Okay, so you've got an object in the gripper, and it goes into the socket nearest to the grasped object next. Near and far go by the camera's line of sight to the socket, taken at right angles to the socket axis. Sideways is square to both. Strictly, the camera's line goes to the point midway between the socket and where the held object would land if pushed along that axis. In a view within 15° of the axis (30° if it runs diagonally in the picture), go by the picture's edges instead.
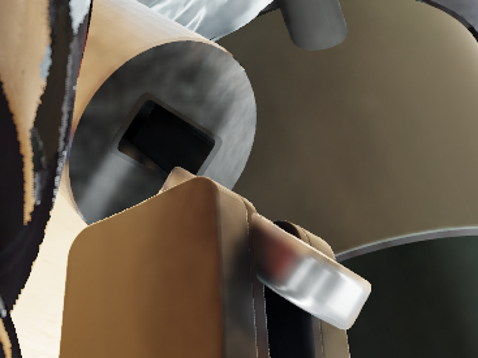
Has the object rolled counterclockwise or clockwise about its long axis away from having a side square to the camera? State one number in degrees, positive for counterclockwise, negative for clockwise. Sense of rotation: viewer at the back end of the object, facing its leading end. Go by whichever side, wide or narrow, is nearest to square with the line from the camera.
3
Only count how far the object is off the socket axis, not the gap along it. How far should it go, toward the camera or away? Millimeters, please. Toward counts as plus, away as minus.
-2.3 mm
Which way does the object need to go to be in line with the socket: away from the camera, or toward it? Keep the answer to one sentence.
It needs to go away from the camera.
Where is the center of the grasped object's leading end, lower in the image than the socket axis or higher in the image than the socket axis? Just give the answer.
lower
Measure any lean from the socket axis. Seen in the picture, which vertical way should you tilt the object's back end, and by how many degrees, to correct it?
Down, 5°
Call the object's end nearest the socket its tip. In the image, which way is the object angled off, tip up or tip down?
Tip down
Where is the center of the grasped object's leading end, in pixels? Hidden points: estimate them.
(185, 195)
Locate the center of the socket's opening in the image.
(167, 144)
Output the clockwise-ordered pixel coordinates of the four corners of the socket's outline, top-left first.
(147, 97), (217, 141), (187, 188), (114, 148)
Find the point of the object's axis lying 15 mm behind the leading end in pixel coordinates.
(268, 250)
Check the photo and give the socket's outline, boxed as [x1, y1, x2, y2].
[114, 97, 217, 188]
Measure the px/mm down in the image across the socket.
7.7
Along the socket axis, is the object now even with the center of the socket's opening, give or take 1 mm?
no
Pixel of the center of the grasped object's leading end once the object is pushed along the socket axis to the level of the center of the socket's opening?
(140, 157)
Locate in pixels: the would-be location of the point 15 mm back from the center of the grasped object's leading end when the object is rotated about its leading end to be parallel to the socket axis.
(264, 262)
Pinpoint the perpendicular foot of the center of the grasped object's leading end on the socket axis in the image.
(214, 180)
